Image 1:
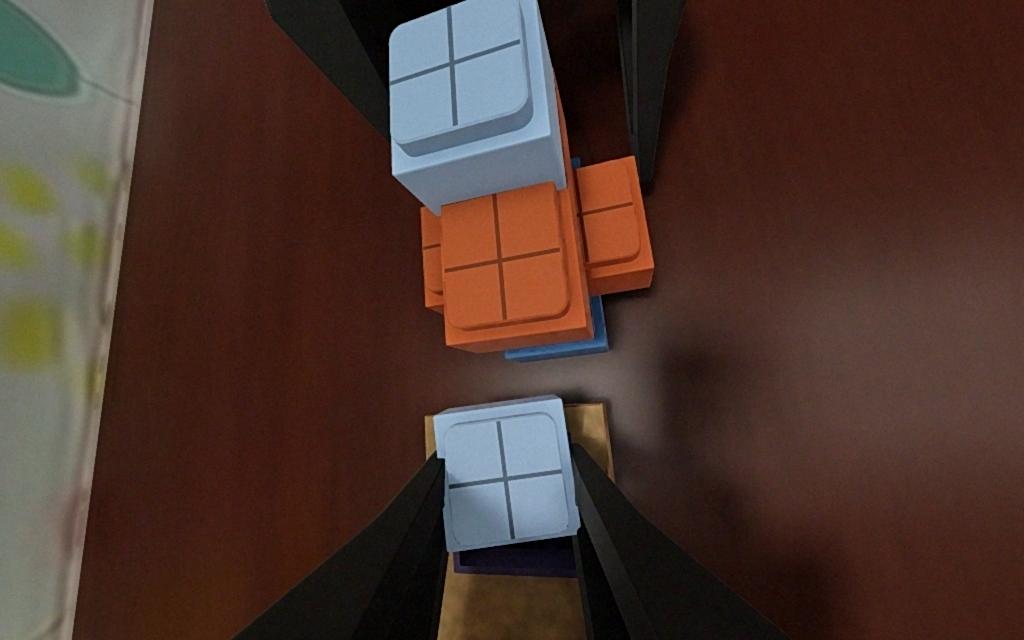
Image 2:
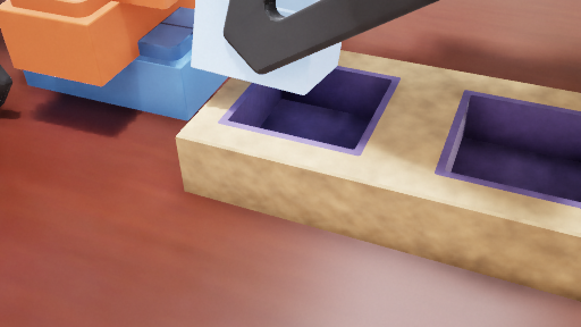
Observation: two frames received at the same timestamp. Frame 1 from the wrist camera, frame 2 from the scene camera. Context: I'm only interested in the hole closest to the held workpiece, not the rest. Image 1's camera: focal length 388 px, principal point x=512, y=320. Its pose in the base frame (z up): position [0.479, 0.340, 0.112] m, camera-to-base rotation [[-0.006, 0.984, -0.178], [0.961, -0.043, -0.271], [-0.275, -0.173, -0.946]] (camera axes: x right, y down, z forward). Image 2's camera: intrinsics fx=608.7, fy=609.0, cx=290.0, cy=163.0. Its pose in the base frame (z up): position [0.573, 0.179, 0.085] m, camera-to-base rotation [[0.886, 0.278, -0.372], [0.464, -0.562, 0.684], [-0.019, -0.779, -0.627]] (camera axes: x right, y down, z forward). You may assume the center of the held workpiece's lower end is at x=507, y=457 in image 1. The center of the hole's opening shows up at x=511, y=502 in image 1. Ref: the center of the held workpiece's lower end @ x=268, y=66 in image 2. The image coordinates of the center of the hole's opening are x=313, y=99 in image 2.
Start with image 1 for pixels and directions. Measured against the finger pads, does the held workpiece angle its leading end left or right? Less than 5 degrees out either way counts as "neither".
neither
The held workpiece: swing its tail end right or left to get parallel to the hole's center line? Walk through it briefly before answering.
Leading end at x=507, y=457
20 mm back along its center line: x=505, y=474
If it were straight, that would be at x=483, y=470
The difference has a component of 21.5 px right
At about 4.01 px/mm, that's 21.5 / 4.01 = 5.4 mm
Its tail end leans asin(5.4 / 20) = 16° that way, so its leading end points left
Answer: left
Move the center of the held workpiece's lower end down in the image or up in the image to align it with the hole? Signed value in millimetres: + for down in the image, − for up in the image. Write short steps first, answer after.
Leading end at x=507, y=457, hole at x=511, y=502
Gap along the axis ≈ 6.5 mm
Pushed straight in, it lands at x=513, y=453
Its miss has a component of 49.5 px up in the image
Scale that way ≈ 3.52 px/mm
Offset = 49.5 / 3.52 = 14.1 mm
Answer: 14.1
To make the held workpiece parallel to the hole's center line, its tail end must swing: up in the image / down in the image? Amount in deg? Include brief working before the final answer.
Leading end at x=507, y=457
20 mm back along its center line: x=505, y=474
If it were straight, that would be at x=483, y=470
The difference has a component of 3.5 px down in the image
At about 4.44 px/mm, that's 3.5 / 4.44 = 0.8 mm
Its tail end leans asin(0.8 / 20) = 2° that way, so its leading end points up in the image
Answer: 2 degrees up
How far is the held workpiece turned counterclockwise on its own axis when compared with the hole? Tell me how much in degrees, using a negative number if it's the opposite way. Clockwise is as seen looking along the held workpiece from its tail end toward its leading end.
3
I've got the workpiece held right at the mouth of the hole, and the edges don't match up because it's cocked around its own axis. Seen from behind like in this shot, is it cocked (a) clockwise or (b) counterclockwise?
b
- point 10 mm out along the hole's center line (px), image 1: x=501, y=512
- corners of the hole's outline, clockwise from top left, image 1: x=454, y=444, x=564, y=438, x=577, y=570, x=459, y=565
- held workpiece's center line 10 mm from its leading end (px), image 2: x=273, y=30
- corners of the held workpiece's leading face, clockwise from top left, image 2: x=190, y=67, x=239, y=42, x=337, y=65, x=304, y=95
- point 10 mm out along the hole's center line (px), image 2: x=313, y=67
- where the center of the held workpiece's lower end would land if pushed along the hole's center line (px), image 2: x=269, y=86
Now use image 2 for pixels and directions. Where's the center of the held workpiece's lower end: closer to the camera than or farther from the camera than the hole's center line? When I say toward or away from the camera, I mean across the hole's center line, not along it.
farther
